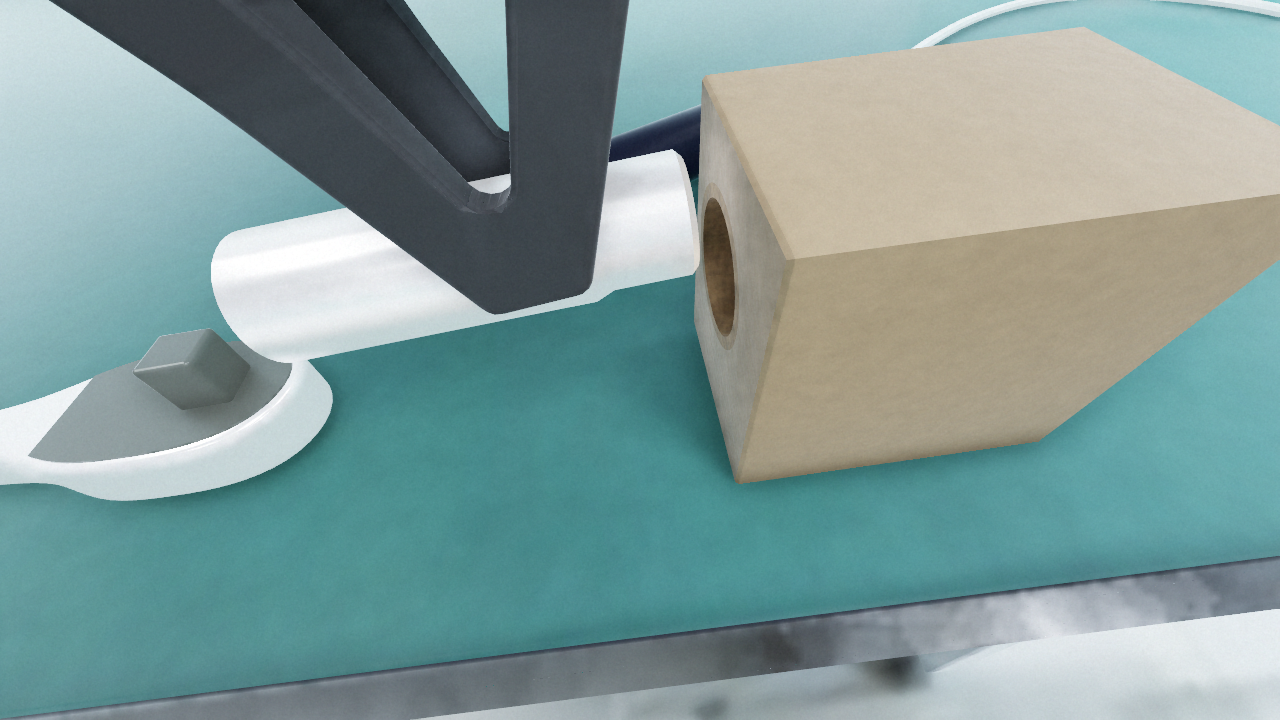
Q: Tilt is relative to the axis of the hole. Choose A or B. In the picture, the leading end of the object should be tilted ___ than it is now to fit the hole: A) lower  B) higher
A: A

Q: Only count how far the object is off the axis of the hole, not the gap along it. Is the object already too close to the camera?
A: Yes

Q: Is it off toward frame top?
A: Yes

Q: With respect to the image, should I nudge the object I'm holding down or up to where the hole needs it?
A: down

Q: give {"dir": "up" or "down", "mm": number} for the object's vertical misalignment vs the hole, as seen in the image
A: {"dir": "up", "mm": 9}

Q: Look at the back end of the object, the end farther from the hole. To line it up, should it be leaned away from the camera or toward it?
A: Toward it
